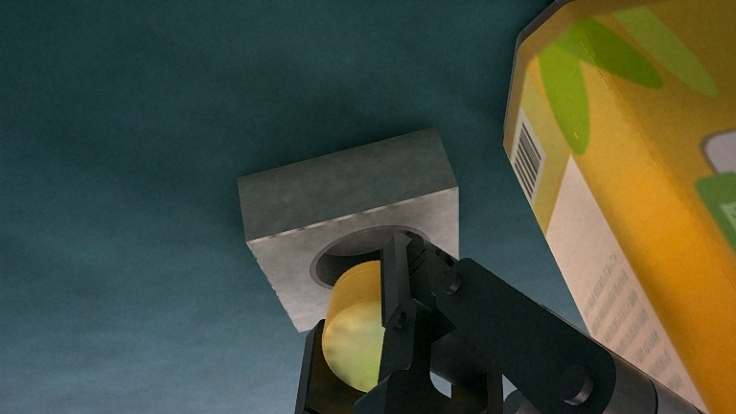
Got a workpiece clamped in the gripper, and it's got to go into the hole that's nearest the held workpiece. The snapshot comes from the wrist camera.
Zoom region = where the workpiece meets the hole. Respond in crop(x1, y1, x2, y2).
crop(200, 170, 430, 400)
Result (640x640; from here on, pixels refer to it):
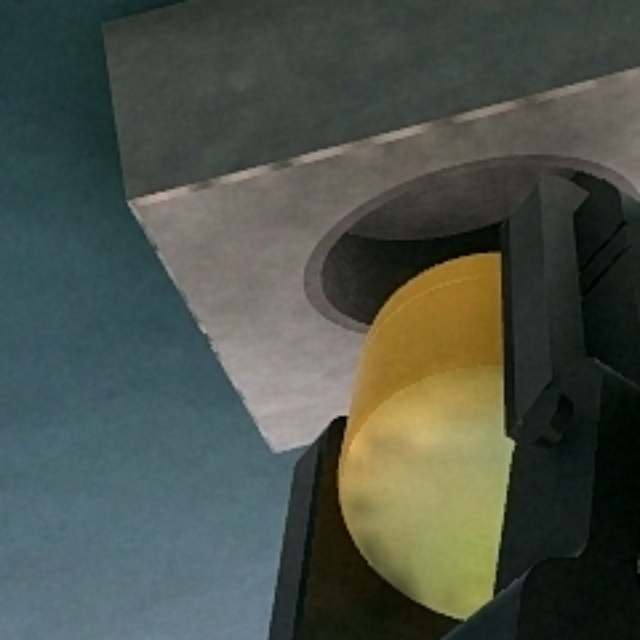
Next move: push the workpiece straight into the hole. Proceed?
Not yet. Tilt the workpiece's rear end 12° right and 34° away from the camera, pivoting on its leading end. Then guide it straight in.
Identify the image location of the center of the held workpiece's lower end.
(509, 382)
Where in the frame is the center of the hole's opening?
(475, 253)
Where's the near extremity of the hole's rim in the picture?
(455, 175)
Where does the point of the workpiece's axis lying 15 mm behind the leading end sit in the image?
(499, 466)
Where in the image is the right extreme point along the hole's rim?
(627, 213)
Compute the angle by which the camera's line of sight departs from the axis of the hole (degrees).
62
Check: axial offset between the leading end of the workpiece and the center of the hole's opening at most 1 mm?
No
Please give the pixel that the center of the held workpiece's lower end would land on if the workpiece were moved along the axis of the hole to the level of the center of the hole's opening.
(475, 250)
